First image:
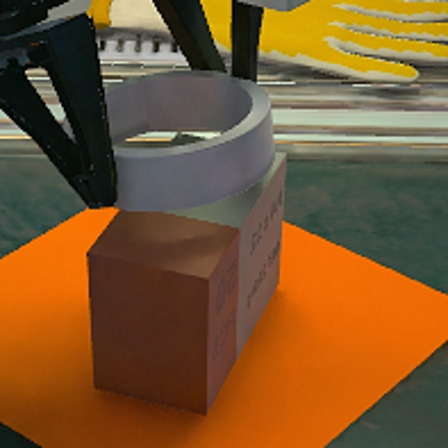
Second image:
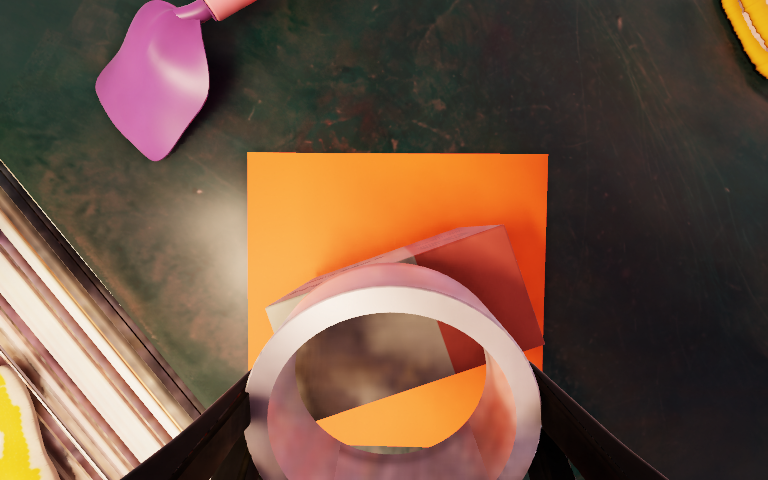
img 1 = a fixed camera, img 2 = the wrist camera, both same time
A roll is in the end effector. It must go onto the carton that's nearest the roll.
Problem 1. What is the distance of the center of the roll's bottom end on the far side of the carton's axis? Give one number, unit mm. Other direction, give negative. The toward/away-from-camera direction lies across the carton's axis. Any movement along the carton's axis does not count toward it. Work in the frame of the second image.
+14.6
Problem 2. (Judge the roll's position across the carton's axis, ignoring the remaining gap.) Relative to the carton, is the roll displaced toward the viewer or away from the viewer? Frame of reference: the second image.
Away from the viewer
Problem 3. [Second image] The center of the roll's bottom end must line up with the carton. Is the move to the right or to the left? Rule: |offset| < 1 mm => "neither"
Right
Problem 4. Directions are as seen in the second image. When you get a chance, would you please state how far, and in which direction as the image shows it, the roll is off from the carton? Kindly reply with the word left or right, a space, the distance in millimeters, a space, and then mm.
left 6.7 mm
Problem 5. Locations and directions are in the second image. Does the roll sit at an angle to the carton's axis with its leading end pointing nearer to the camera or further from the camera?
Nearer
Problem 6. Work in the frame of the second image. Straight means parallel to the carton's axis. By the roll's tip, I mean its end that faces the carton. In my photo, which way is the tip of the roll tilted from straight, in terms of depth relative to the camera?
Toward the camera
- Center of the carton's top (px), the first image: (191, 199)
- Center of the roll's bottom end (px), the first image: (173, 163)
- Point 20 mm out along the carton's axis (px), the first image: (192, 157)
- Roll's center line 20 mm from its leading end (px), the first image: (167, 119)
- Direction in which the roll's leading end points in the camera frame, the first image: [0.09, 0.80, 0.59]
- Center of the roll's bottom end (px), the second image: (390, 373)
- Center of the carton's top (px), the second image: (404, 326)
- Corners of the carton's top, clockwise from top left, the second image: (262, 307), (505, 222), (547, 345), (306, 426)
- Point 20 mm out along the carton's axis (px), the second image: (407, 347)
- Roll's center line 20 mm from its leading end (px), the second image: (391, 417)
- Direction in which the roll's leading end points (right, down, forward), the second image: [0.01, -0.17, 0.98]
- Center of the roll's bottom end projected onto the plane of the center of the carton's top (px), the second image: (390, 362)
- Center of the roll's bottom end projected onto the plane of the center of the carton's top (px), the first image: (173, 182)
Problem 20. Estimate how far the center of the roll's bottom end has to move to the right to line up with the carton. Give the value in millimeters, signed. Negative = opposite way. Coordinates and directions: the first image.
+7.9
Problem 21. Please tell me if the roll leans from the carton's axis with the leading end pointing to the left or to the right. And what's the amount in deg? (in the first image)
Right, 6.8°
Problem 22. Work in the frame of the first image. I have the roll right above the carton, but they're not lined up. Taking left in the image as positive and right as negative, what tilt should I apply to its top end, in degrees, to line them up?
-6.8°
